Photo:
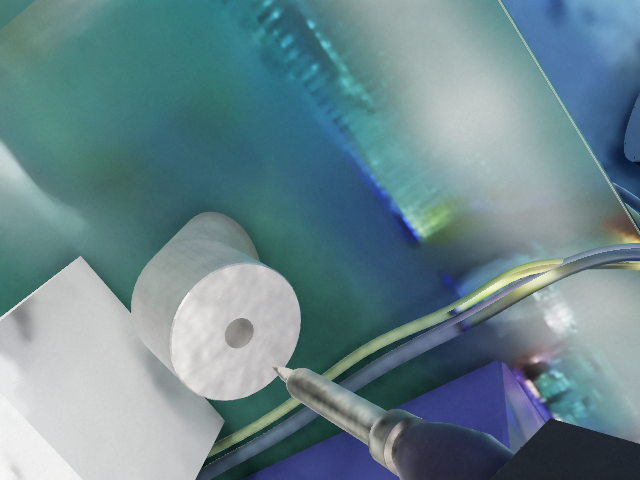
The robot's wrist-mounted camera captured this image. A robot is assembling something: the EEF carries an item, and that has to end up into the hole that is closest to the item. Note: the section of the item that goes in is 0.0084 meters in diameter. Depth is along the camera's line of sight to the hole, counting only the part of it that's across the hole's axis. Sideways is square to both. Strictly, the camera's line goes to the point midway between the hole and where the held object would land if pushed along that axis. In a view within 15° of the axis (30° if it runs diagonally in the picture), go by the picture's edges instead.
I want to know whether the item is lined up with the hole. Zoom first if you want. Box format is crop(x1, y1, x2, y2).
crop(180, 300, 330, 450)
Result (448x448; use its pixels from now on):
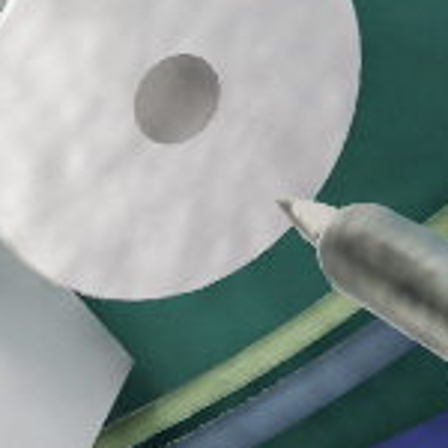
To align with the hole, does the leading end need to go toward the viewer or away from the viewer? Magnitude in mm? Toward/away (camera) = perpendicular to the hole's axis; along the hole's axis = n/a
0.3 mm away
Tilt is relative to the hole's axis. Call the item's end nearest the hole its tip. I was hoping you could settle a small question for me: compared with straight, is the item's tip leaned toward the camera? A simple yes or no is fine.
No
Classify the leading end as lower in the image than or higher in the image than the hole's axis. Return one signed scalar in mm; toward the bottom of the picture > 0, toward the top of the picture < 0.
2.0
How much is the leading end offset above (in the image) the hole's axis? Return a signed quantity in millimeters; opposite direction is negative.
-2.0
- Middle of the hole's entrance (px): [177, 99]
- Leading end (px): [280, 200]
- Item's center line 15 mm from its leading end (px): [352, 243]
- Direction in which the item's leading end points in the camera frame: [-0.49, -0.10, 0.87]
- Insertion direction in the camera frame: [-0.53, -0.22, 0.82]
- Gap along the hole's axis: 25.6 mm
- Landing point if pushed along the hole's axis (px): [164, 113]
